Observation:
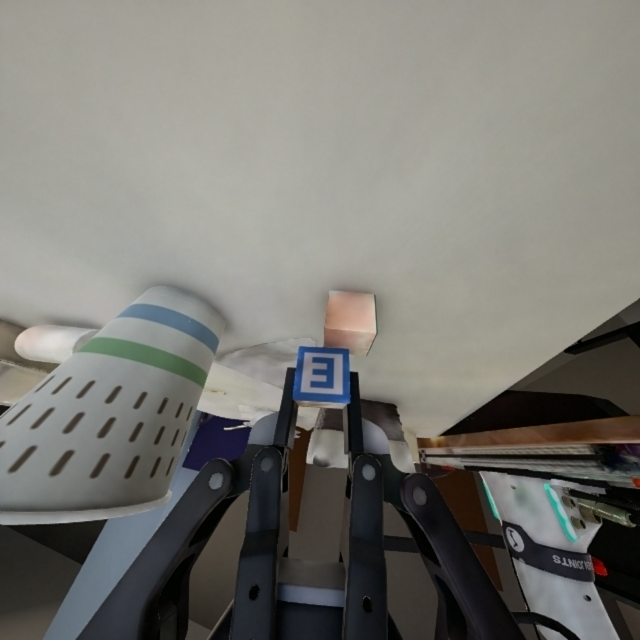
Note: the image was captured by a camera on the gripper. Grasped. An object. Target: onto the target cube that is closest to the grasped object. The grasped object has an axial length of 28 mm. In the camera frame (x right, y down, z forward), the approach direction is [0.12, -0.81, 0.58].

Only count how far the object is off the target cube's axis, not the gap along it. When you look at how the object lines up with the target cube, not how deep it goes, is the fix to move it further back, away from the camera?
No

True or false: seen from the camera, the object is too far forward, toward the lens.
False

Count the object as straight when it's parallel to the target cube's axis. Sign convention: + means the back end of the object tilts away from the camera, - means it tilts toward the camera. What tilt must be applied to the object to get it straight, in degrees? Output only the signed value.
-6

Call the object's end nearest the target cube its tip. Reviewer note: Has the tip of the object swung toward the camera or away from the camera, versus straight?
The tip has swung 6° toward the camera.

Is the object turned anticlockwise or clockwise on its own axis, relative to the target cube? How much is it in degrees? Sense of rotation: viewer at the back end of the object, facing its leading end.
0°
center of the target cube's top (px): (347, 343)
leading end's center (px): (323, 355)
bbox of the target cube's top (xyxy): [322, 327, 378, 356]
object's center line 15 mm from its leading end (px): (322, 380)
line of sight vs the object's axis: 70°
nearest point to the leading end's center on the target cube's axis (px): (347, 350)
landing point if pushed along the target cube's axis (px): (324, 349)
